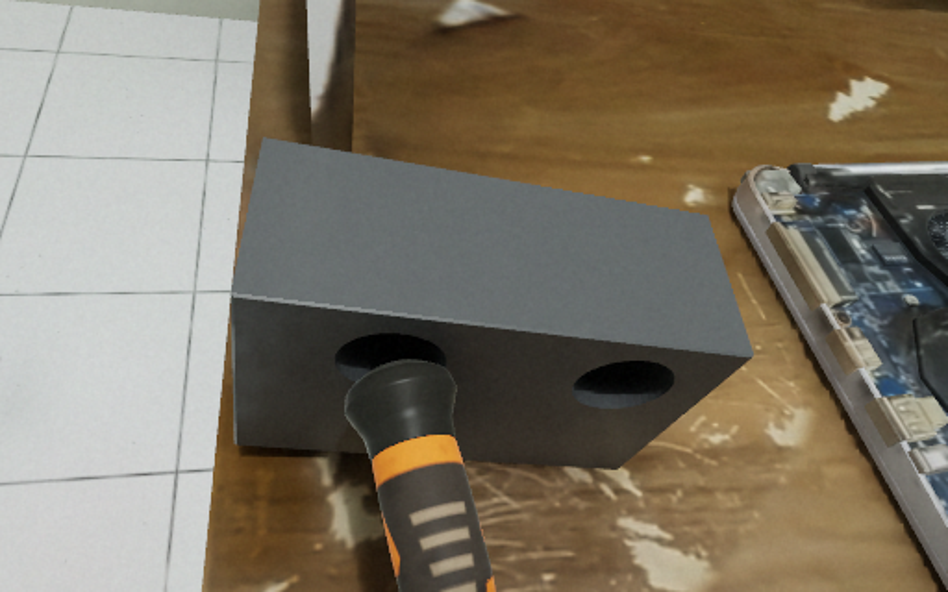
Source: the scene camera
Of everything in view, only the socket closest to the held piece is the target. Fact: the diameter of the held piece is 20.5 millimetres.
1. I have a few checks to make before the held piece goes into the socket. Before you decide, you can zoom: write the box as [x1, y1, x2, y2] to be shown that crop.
[170, 142, 620, 592]
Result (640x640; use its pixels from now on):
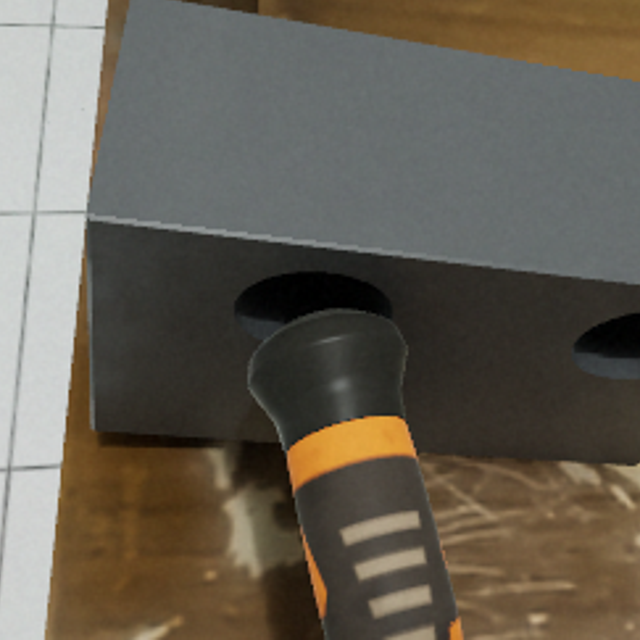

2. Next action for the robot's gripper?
Swing the held piece's rear end 14.3° to the left and 5.0° nearer to the camera, pivoting on its leading end. Move the held piece 1 mm to the left and 5 mm further from the camera. Then guide it straight in.
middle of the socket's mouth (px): x=314, y=313
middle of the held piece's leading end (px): x=317, y=322
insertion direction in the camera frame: [-0.04, -0.81, 0.58]
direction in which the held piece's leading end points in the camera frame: [-0.28, -0.84, 0.46]
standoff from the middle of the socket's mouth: 4 mm
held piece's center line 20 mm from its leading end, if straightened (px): x=313, y=470
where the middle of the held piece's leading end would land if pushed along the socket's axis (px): x=318, y=294
